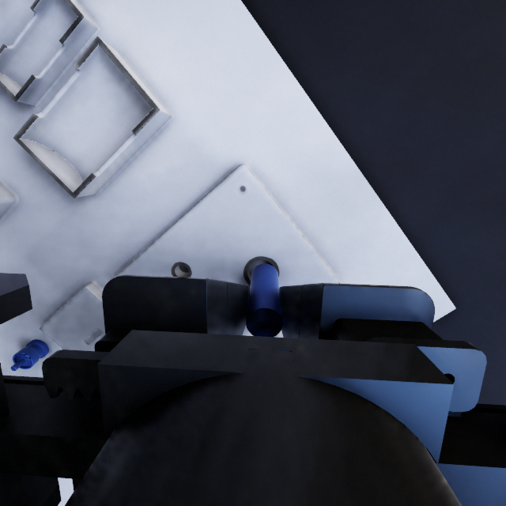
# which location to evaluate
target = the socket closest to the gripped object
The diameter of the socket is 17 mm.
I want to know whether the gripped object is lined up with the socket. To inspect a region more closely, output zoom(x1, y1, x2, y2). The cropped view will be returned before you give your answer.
zoom(220, 230, 320, 330)
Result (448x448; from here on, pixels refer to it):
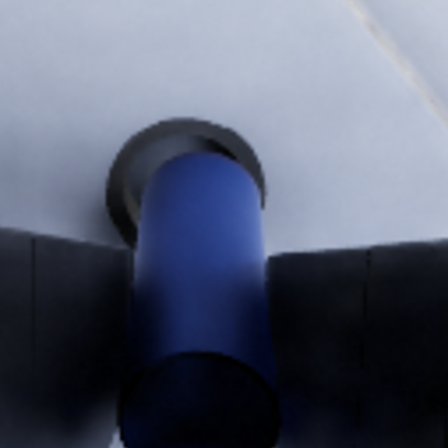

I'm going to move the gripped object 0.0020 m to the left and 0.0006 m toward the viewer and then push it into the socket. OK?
Not yet. Swing the gripped object's tail end 3° toward the viewer, pivoting on its leading end. Then make that move, and guide it straight in.

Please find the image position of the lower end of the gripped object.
(201, 204)

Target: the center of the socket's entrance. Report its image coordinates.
(185, 193)

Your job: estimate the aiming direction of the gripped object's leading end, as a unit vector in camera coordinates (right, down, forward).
[0.04, -0.35, 0.93]

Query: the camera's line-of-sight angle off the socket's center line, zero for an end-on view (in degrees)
22

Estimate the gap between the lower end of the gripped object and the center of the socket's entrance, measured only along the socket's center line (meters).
0.0026

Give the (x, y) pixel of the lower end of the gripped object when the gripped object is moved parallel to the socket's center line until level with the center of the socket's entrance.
(200, 197)

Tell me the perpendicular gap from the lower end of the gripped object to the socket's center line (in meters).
0.0021
